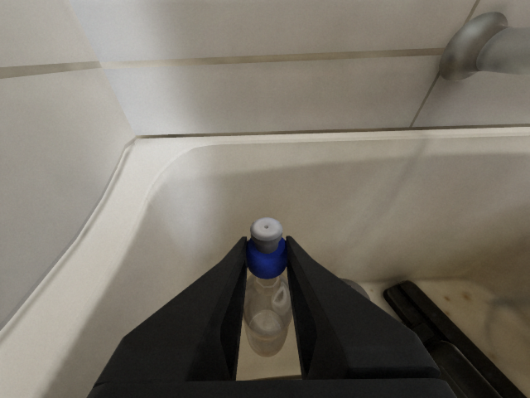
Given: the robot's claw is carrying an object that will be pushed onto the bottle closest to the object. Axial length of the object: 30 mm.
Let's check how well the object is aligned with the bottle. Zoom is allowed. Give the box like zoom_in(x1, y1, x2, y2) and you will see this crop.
zoom_in(200, 200, 350, 350)
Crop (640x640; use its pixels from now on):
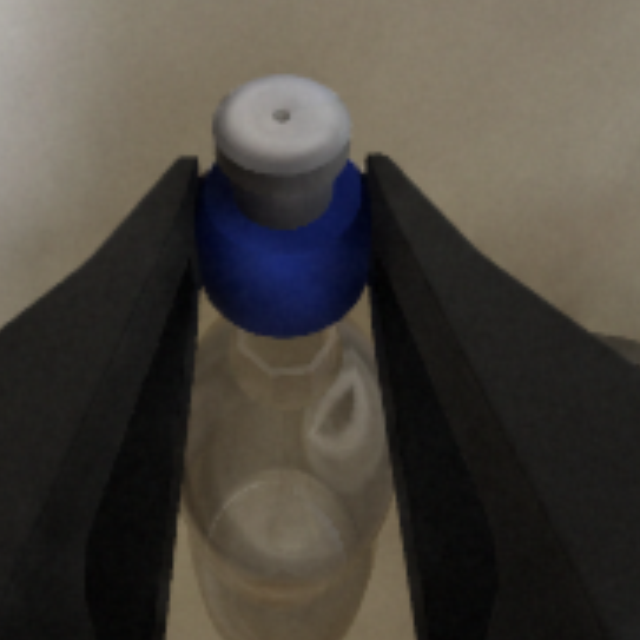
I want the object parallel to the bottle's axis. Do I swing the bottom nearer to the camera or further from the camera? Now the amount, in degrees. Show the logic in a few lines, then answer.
If it were straight, the object would be seen about 30° from end-on
It's seen about 36° from end-on
Its top leans 36 - 30 = 6° further from the camera, so its bottom points nearer to the camera
So: 6 degrees further
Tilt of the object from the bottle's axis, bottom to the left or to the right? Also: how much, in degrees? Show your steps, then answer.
Bottom at (283, 257)
30 mm back along its center line: (281, 116)
If it were straight, that would be at (284, 134)
The difference has a component of 3.8 px to the left
At about 7.72 px/mm, that's 3.8 / 7.72 = 0.5 mm
Its top leans asin(0.5 / 30) = 1° that way, so its bottom points to the right
So: 1 degree right
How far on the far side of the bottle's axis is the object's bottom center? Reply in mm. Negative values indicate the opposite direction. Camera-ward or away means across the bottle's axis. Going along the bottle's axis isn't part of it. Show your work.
Bottom at (283, 257), bottle at (286, 323)
Gap along the axis ≈ 42.3 mm
Pushed straight on, it lands at (282, 373)
Its miss has a component of 49.6 px nearer to the camera
Scale that way ≈ 5.15 px/mm
Offset = 49.6 / 5.15 = 9.6 mm
So: -9.6
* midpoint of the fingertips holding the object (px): (282, 186)
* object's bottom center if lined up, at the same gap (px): (288, 203)
